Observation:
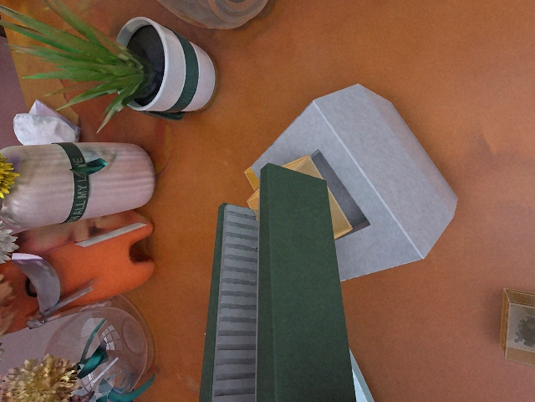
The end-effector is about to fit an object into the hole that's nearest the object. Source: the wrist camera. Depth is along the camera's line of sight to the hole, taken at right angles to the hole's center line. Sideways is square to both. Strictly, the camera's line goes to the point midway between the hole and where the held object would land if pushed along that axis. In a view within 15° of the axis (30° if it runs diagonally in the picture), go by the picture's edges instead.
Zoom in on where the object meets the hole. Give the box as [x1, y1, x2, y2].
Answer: [250, 100, 450, 300]
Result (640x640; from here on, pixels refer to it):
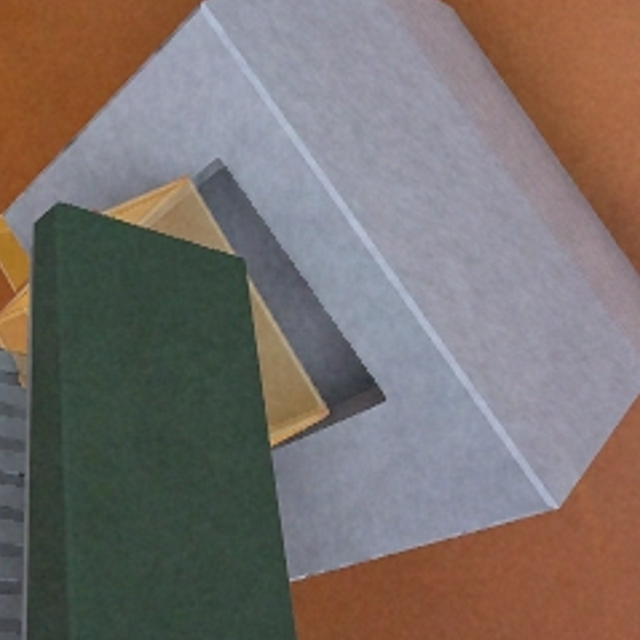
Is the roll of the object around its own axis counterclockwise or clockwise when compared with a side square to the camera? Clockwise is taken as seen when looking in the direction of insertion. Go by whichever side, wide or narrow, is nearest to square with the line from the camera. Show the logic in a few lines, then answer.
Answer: Across its leading end, its midline runs from [124, 236] to [251, 457]
Square to the camera, that would run from [135, 227] to [237, 462]
So it's rolled about 9° counterclockwise
=> Counterclockwise
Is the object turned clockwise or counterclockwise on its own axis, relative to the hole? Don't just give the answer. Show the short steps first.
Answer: Across its leading end, its midline runs from [124, 236] to [251, 457]
Matched to the hole, that would run from [127, 232] to [246, 459]
So it's rolled about 3° counterclockwise
=> Counterclockwise
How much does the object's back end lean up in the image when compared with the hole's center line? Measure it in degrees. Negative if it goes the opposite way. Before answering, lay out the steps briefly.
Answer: Leading end at [186, 343]
10 mm back along its center line: [128, 368]
If it were straight, that would be at [135, 379]
The difference has a component of 13.5 px up in the image
At about 8.54 px/mm, that's 13.5 / 8.54 = 1.6 mm
Its back end leans asin(1.6 / 10) = 9° that way, so its leading end points down in the image
=> 9
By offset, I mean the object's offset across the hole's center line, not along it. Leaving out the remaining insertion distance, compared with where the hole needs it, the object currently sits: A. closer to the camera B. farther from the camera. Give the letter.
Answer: B
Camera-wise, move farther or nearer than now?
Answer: Nearer
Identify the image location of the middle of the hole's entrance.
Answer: [218, 329]
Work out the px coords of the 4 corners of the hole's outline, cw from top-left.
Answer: [80, 272], [218, 156], [388, 400], [218, 474]
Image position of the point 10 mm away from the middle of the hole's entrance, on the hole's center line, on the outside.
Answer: [169, 364]
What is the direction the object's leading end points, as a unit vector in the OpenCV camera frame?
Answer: [0.75, -0.27, 0.60]
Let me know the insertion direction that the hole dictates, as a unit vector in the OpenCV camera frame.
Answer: [0.67, -0.41, 0.62]
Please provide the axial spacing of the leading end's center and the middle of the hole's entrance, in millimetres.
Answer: 3.5 mm
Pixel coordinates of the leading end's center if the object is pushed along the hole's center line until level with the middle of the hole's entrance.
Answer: [202, 332]
